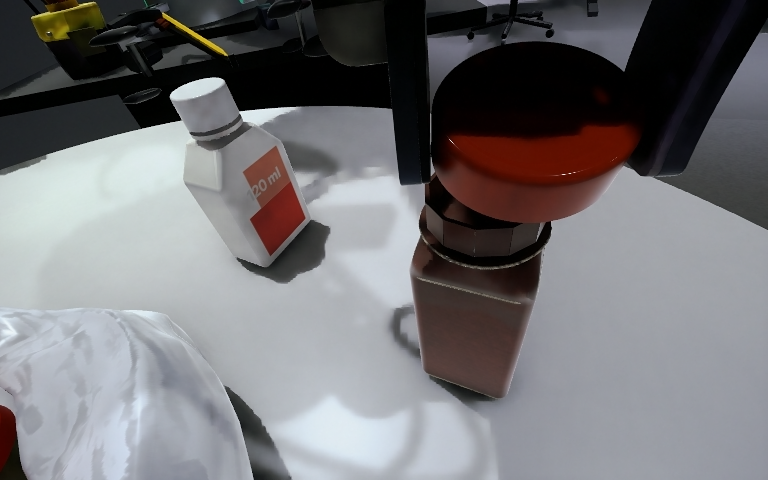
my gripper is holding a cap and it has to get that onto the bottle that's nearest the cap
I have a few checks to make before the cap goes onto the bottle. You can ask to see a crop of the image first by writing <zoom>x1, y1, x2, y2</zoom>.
<zoom>320, 0, 710, 390</zoom>
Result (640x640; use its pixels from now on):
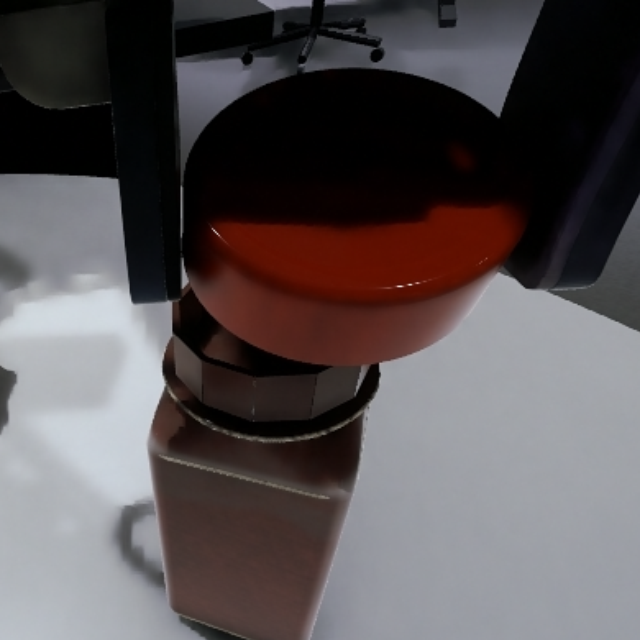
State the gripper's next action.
Swing the cap's top 4° left and 16° farther from the camera, pivoting on its lower end. Shift the cap 7.8 mm left and 6.9 mm farther from the camera. Then slide it straight on.
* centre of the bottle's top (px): [270, 307]
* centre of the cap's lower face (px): [327, 243]
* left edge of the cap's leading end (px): [184, 232]
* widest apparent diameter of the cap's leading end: 305 px
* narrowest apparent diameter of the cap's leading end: 218 px
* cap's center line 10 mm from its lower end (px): [341, 191]
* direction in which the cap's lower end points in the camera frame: [0.15, 0.48, 0.87]
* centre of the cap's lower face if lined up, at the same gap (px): [278, 219]
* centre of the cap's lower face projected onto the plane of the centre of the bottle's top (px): [312, 334]
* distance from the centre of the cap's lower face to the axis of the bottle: 10.4 mm
